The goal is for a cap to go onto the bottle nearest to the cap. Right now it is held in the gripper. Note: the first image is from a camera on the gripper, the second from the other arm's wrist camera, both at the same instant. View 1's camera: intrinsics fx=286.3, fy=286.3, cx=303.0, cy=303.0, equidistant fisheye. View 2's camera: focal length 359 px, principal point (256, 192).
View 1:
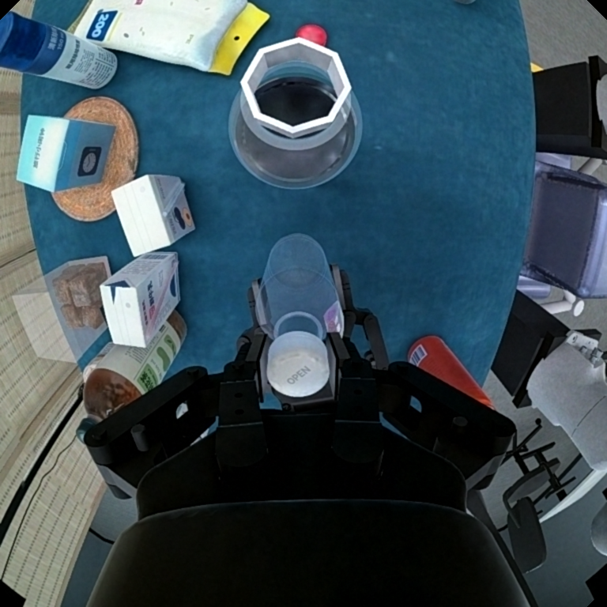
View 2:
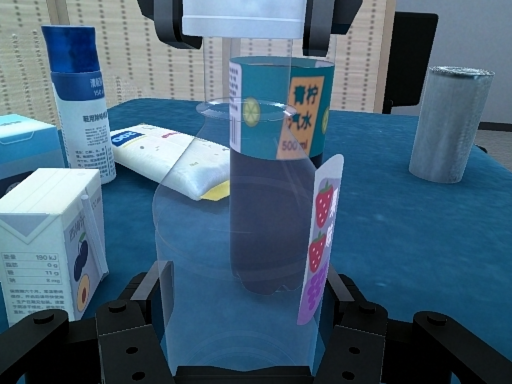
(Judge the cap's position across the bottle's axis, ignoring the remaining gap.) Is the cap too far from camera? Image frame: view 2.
No

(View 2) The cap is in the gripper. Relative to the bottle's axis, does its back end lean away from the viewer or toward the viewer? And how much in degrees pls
away, 1°

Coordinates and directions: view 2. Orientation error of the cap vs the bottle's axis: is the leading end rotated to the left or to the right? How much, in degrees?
0°

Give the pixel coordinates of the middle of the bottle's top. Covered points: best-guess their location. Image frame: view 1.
(298, 334)

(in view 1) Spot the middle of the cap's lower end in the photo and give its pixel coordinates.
(297, 356)

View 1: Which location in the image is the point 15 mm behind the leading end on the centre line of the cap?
(298, 373)

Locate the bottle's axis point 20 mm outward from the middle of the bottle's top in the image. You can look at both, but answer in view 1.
(298, 353)

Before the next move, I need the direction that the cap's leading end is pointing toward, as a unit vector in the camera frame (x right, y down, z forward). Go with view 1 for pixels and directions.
[-0.02, -0.43, 0.90]

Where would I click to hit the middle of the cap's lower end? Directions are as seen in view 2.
(244, 36)

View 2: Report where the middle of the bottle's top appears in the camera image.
(246, 104)

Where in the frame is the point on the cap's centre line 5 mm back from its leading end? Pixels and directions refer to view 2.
(245, 16)

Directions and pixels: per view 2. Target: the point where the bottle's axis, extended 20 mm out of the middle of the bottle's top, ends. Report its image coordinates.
(248, 31)

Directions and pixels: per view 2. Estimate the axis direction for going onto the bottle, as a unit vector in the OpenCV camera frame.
[-0.04, 0.90, 0.43]

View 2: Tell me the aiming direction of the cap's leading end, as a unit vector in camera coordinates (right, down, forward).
[-0.03, 0.91, 0.42]

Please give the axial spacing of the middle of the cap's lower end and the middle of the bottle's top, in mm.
18.8 mm

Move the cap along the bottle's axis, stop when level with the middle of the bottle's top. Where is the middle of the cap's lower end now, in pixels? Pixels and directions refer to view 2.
(243, 105)

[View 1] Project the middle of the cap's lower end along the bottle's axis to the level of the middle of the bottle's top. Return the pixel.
(297, 337)
